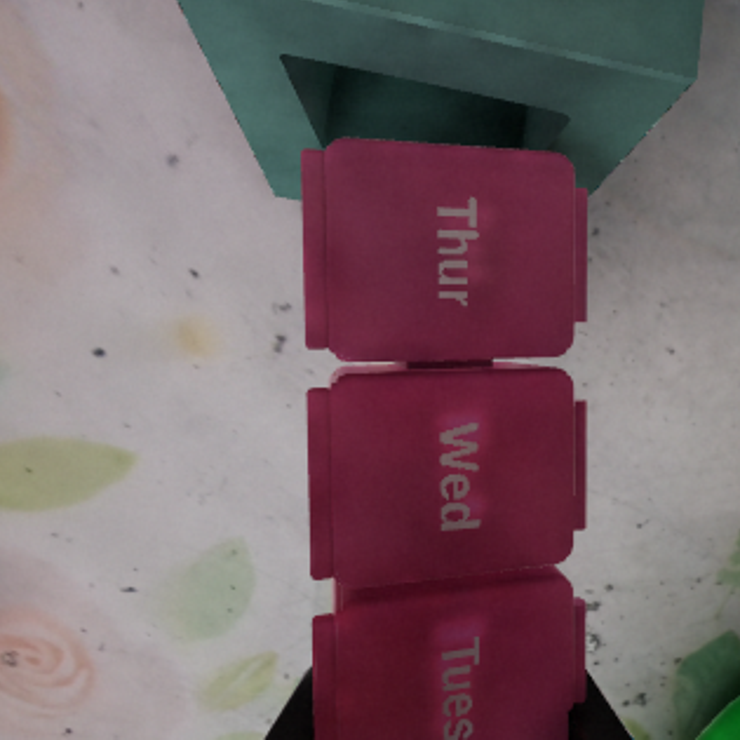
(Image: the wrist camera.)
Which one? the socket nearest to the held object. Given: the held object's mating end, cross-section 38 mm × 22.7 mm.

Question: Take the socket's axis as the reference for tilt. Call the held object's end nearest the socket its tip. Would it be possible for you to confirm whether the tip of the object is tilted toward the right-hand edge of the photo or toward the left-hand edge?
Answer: It is tilted toward the left-hand edge.

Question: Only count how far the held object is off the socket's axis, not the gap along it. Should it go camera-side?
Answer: No.

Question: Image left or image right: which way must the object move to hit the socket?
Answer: Image left

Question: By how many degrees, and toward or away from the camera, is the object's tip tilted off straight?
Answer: 9 degrees, toward the camera.

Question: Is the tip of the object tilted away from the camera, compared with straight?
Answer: No
